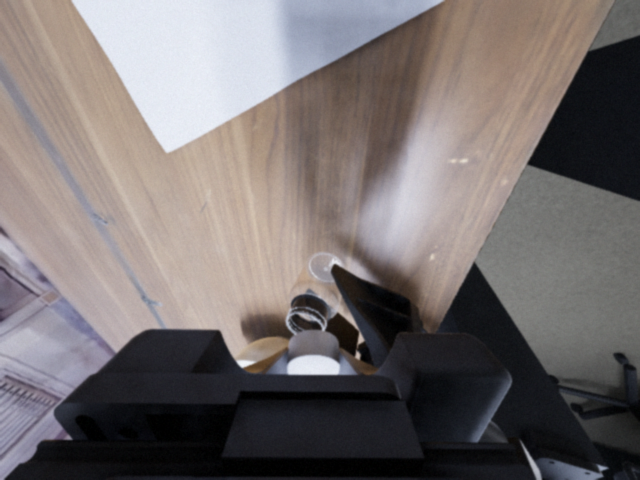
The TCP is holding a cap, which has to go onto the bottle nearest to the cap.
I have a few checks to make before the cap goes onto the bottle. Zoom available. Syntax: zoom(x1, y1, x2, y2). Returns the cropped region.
zoom(250, 270, 370, 390)
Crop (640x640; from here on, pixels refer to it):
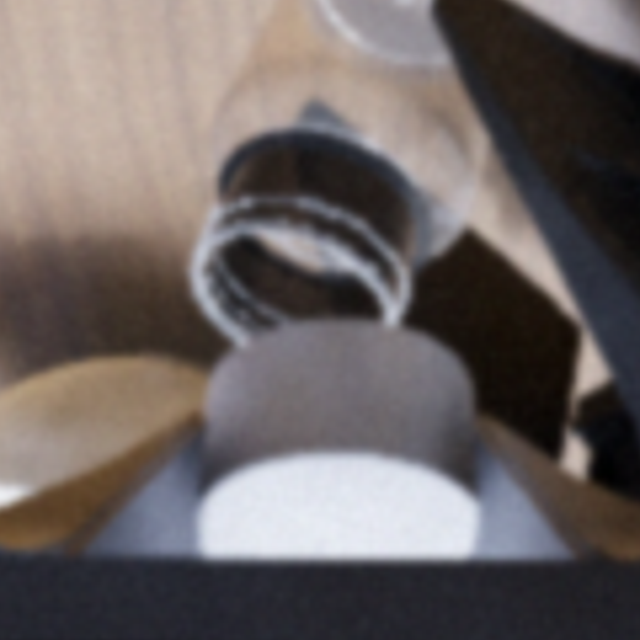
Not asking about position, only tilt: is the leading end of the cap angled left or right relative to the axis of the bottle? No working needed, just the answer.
Left
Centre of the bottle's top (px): [291, 305]
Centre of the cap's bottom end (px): [346, 395]
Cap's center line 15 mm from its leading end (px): [345, 508]
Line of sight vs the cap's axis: 60°
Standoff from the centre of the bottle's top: 11.0 mm
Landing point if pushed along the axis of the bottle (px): [366, 326]
